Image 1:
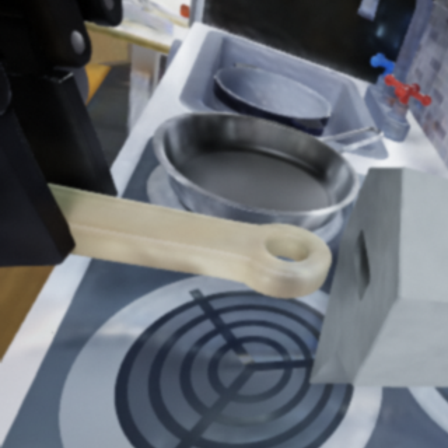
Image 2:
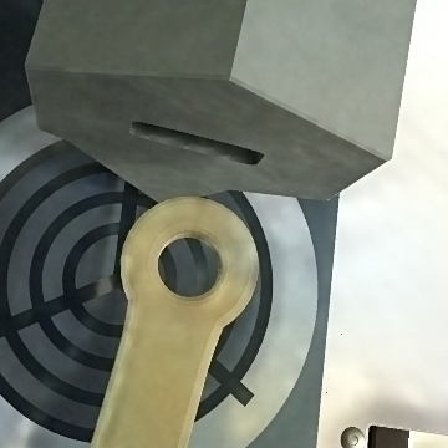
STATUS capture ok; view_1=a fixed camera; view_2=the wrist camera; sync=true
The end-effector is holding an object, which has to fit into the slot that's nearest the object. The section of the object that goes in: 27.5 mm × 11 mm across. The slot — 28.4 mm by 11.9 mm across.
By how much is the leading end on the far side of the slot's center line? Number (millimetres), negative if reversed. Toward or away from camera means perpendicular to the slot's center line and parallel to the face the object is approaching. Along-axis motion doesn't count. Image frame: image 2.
0.1
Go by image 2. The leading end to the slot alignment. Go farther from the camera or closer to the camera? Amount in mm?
0.1 mm closer
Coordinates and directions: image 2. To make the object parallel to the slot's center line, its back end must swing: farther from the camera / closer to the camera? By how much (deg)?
1° closer
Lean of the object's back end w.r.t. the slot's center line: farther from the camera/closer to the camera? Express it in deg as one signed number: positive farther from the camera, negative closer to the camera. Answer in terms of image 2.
1
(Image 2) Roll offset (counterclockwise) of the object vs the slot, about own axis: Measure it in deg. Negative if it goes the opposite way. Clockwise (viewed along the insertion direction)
4
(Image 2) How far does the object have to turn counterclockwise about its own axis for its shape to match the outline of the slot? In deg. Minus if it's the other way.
-4
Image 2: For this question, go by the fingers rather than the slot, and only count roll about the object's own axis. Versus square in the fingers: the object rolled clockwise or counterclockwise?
Counterclockwise
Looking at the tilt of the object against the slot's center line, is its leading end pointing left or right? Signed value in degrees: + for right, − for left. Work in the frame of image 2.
4
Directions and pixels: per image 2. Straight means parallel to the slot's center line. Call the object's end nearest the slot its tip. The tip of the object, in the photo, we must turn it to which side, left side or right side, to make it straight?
left
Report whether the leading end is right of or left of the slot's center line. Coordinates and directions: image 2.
Right
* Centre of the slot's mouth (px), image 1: (361, 263)
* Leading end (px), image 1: (329, 267)
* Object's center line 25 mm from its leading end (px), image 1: (247, 253)
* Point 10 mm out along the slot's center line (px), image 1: (333, 258)
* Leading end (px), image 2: (208, 202)
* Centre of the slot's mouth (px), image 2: (196, 143)
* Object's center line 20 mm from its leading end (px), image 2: (180, 296)
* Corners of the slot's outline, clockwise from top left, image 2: (132, 119), (266, 153), (255, 166), (129, 134)
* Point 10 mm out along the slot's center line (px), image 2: (185, 188)
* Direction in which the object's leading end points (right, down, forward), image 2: [0.28, -0.93, 0.26]
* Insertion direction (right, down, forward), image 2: [0.21, -0.94, 0.28]
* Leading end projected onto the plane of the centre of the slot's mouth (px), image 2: (219, 149)
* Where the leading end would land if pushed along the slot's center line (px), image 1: (362, 272)
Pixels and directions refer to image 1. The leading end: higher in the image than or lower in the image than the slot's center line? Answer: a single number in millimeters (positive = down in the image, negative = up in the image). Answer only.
3.1
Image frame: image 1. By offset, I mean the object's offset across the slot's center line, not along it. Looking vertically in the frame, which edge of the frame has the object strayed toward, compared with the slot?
The bottom edge
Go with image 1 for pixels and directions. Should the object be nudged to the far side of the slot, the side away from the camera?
Yes
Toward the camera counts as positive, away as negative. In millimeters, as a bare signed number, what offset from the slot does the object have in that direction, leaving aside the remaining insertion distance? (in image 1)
4.1
